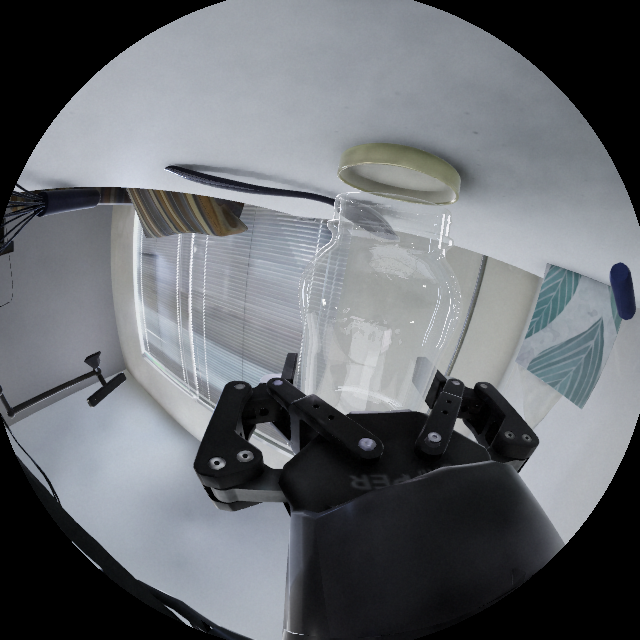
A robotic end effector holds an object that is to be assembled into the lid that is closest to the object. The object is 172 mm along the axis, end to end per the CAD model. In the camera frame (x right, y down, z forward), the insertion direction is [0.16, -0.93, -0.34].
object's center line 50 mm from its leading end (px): (381, 297)
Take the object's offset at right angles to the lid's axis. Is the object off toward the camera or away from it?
toward
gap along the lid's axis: 11.3 mm
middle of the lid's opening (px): (397, 187)
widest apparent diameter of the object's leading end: 118 px
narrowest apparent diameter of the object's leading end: 16 px
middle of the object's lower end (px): (393, 203)
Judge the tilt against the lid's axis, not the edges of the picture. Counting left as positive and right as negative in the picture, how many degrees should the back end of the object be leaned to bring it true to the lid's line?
4°
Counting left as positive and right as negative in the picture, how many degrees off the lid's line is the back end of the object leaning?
-4°
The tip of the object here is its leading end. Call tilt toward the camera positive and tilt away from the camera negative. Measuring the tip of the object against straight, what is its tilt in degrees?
+4°
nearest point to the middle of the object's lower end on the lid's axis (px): (394, 206)
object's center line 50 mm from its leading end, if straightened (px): (375, 297)
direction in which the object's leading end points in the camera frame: [0.07, -0.92, -0.39]
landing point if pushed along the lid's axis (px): (397, 182)
